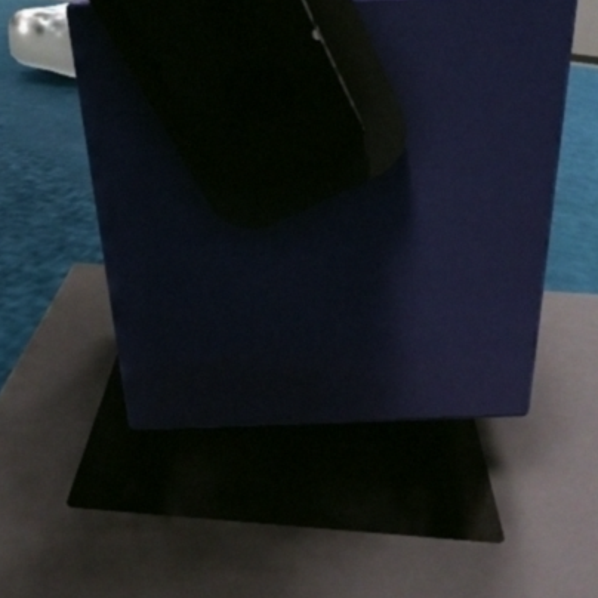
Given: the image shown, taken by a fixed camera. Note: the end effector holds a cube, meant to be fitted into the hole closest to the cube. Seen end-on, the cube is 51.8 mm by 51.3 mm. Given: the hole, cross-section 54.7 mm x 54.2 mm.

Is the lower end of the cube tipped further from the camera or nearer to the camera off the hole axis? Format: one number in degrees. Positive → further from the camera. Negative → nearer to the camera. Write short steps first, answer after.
Lower end at (311, 324)
10 mm back along its center line: (310, 265)
If it were straight, that would be at (315, 265)
The difference has a component of 0.3 px nearer to the camera
At about 3.05 px/mm, that's 0.3 / 3.05 = 0.1 mm
Its top leans asin(0.1 / 10) = 1° that way, so its lower end points further from the camera
Answer: +1
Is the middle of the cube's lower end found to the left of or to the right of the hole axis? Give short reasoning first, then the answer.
Lower end at (311, 324), hole at (286, 398)
Gap along the axis ≈ 8.2 mm
Pushed straight in, it lands at (308, 370)
Its miss has a component of 20.2 px to the right
Scale that way ≈ 6.63 px/mm
Offset = 20.2 / 6.63 = 3.0 mm
Answer: Right
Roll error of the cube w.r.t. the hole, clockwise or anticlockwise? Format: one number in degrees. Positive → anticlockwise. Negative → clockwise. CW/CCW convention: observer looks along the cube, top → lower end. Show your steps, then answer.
Across its lower end, its midline runs from (139, 333) to (482, 316)
Matched to the hole, that would run from (141, 326) to (485, 322)
So it's rolled about 4° anticlockwise
Answer: +4
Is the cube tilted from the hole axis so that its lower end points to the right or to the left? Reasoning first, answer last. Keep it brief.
Lower end at (311, 324)
10 mm back along its center line: (310, 265)
If it were straight, that would be at (315, 265)
The difference has a component of 5.7 px to the left
At about 6.9 px/mm, that's 5.7 / 6.9 = 0.8 mm
Its top leans asin(0.8 / 10) = 5° that way, so its lower end points to the right
Answer: Right
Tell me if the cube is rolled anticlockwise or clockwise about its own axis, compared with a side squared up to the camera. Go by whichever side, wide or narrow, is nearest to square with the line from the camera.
Anticlockwise
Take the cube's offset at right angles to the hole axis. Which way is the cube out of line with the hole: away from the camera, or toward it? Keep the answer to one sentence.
It is out of line away from the camera.
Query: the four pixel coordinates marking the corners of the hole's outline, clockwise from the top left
(137, 299), (450, 318), (505, 542), (52, 513)
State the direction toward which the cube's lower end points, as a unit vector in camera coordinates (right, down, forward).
[0.04, 0.88, 0.48]
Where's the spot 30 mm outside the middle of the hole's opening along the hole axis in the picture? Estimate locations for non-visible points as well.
(297, 209)
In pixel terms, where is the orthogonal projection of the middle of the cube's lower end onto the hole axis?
(289, 351)
